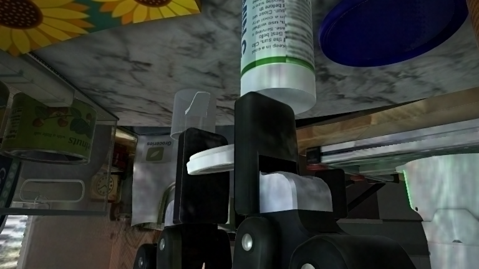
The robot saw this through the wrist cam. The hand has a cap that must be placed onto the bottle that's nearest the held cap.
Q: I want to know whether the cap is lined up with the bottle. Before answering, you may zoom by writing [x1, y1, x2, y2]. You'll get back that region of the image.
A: [120, 10, 370, 260]
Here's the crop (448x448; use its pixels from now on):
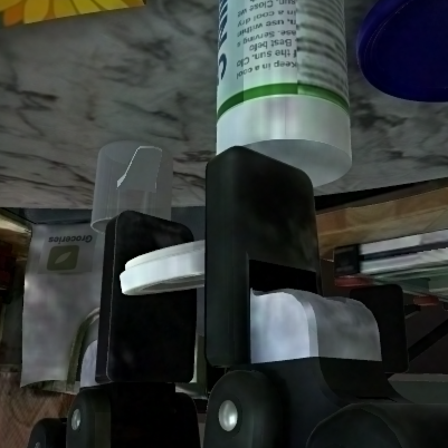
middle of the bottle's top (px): (283, 168)
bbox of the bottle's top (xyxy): [216, 139, 352, 191]
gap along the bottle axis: 19.0 mm
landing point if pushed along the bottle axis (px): (203, 167)
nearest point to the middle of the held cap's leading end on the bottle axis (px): (284, 254)

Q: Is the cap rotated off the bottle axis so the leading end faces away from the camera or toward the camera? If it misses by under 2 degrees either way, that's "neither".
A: toward
